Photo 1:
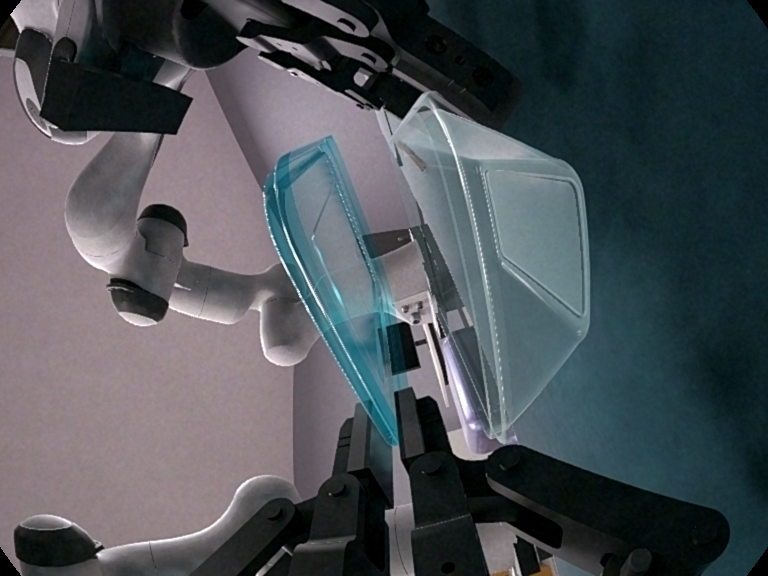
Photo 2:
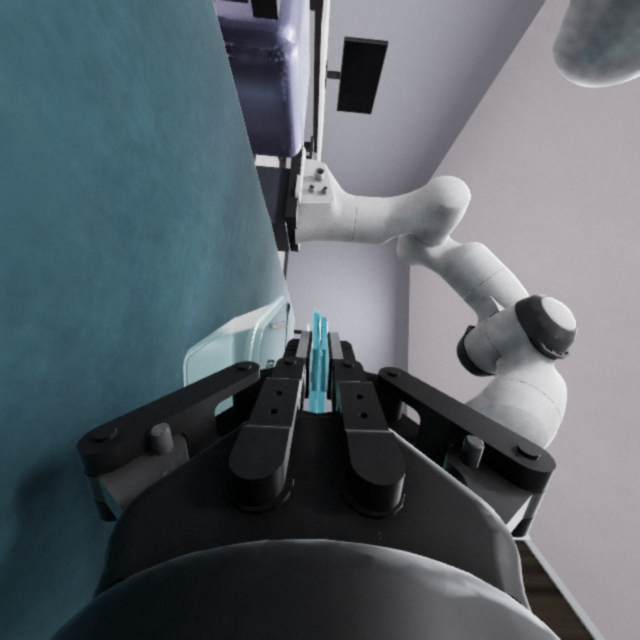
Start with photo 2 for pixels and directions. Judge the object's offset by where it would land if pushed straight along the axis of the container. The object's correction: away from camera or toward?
Toward the camera.
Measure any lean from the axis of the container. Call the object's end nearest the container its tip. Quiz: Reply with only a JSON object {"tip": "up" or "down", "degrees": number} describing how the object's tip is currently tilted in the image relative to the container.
{"tip": "down", "degrees": 2}
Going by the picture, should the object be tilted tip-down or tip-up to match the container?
tip-up
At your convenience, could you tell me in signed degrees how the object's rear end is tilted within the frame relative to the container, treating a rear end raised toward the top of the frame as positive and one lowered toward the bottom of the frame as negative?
+2°
